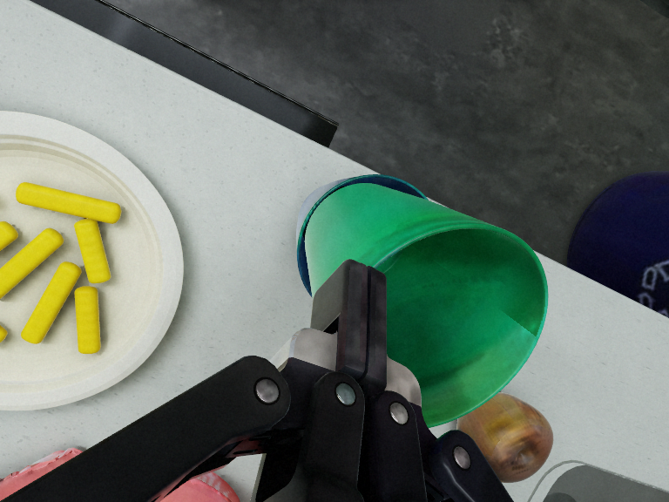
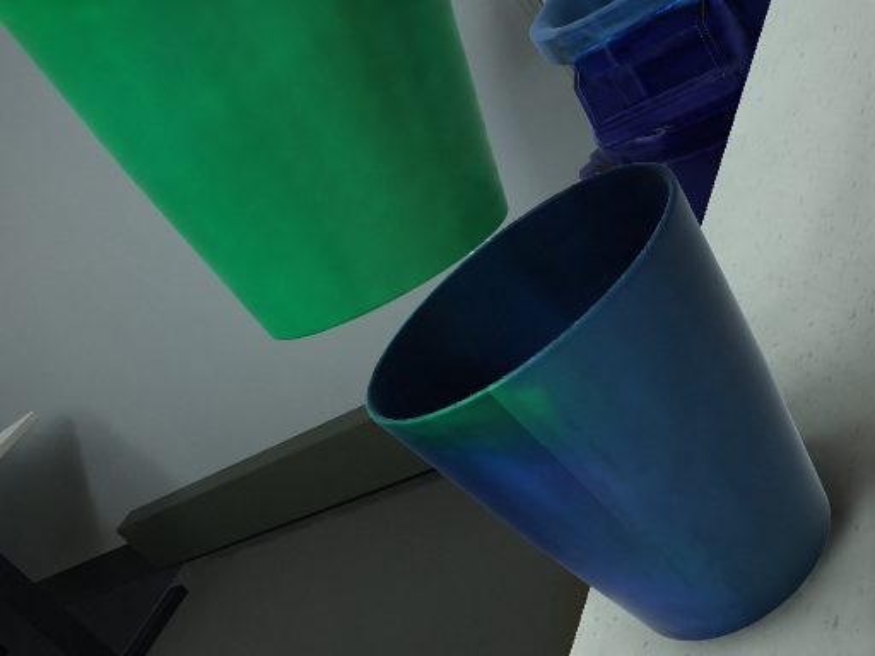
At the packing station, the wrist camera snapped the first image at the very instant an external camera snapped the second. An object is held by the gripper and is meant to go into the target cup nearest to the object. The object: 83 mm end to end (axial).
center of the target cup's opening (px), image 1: (372, 251)
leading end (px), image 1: (358, 235)
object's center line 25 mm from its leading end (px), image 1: (378, 259)
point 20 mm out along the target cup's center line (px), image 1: (385, 261)
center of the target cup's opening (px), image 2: (510, 286)
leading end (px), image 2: (388, 269)
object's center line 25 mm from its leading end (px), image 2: (324, 152)
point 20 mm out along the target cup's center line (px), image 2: (450, 212)
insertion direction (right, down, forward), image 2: [0.62, 0.72, 0.30]
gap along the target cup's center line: 21.7 mm
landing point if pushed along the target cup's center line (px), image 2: (459, 351)
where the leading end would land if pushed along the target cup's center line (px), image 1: (346, 226)

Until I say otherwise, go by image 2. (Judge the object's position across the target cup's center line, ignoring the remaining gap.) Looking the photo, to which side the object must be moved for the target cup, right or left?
Right

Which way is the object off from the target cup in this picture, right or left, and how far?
Left, 16.4 mm

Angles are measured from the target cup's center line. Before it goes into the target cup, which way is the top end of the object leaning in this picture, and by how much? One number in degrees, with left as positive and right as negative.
-12°

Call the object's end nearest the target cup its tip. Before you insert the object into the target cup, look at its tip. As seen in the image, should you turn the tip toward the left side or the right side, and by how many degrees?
The right side, 12 degrees

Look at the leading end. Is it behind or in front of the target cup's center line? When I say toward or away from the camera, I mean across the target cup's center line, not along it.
in front

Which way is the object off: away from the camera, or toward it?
toward

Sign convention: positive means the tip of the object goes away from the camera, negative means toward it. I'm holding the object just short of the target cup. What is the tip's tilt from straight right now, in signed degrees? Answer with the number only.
-2

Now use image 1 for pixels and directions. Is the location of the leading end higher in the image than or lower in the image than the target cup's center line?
higher
